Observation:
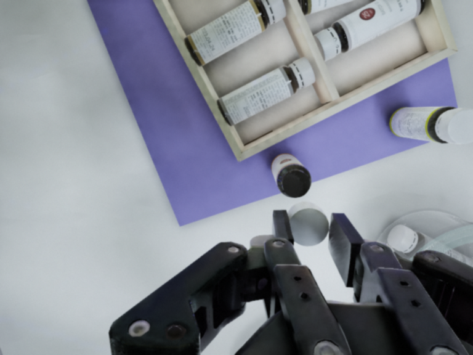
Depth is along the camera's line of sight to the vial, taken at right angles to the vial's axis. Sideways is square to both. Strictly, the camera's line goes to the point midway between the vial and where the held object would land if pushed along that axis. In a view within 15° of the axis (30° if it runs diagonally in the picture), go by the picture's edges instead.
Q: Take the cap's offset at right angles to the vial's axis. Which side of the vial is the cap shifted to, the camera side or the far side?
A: The far side, 9.9 mm.
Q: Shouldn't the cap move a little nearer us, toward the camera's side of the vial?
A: Yes
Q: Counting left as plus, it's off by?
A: 5.9 mm
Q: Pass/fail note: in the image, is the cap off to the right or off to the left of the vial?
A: Off to the left
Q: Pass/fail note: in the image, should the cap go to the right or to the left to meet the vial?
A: To the right
